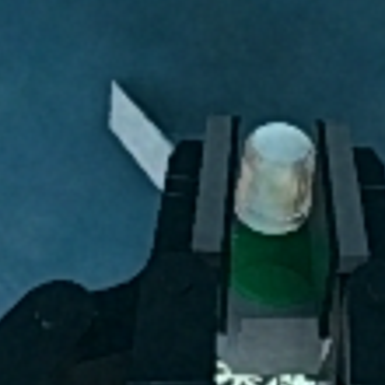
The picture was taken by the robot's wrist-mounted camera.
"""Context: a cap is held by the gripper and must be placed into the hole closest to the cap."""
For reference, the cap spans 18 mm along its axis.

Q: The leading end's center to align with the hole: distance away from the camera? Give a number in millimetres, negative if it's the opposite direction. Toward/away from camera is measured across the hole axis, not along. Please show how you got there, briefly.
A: Leading end at (271, 205), hole at (276, 261)
Gap along the axis ≈ 6.6 mm
Pushed straight in, it lands at (267, 229)
Its miss has a component of 30.1 px away from the camera
Scale that way ≈ 3.4 px/mm
Offset = 30.1 / 3.4 = 8.9 mm
So: -8.9

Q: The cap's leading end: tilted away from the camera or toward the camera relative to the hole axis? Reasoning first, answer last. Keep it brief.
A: Leading end at (271, 205)
10 mm back along its center line: (277, 170)
If it were straight, that would be at (277, 167)
The difference has a component of 2.9 px toward the camera
At about 3.04 px/mm, that's 2.9 / 3.04 = 1.0 mm
Its back end leans asin(1.0 / 10) = 6° that way, so its leading end points away from the camera
So: Away
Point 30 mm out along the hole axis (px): (297, 142)
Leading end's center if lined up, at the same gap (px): (280, 236)
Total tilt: 6°
